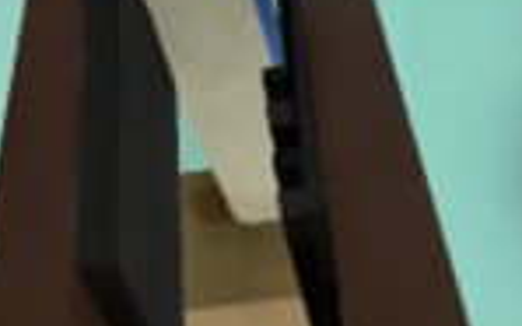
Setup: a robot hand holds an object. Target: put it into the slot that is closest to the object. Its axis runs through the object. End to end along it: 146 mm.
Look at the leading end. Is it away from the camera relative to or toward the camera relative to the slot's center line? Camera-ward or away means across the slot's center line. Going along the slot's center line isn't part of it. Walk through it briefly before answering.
Leading end at [279, 208], slot at [234, 201]
Gap along the axis ≈ 2.6 mm
Pushed straight in, it lands at [280, 216]
Its miss has a component of 20.3 px toward the camera
Scale that way ≈ 6.16 px/mm
Offset = 20.3 / 6.16 = 3.3 mm
=> toward
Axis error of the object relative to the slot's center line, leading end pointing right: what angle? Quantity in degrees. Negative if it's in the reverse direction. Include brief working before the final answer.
Leading end at [279, 208]
50 mm back along its center line: [222, 47]
If it were straight, that would be at [261, 7]
The difference has a component of 43.4 px left
At about 9.3 px/mm, that's 43.4 / 9.3 = 4.7 mm
Its tail end leans asin(4.7 / 50) = 5° that way, so its leading end points right
=> 5
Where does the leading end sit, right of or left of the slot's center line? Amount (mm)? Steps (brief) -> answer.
Leading end at [279, 208], slot at [234, 201]
Gap along the axis ≈ 2.6 mm
Pushed straight in, it lands at [280, 216]
Its miss has a component of 43.2 px right
Scale that way ≈ 6.81 px/mm
Offset = 43.2 / 6.81 = 6.3 mm
=> right, 6.3 mm
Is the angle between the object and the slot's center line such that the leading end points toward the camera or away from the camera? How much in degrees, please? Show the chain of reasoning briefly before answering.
If it were straight, the object would be seen about 26° from end-on
It's seen about 21° from end-on
Its tail end leans 26 - 21 = 5° toward the camera, so its leading end points away from the camera
=> away, 5°
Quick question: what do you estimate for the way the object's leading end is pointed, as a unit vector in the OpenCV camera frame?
[0.18, 0.43, 0.88]
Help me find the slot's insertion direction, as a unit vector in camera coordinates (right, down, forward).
[0.09, 0.52, 0.85]
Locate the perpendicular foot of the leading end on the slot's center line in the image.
[233, 193]
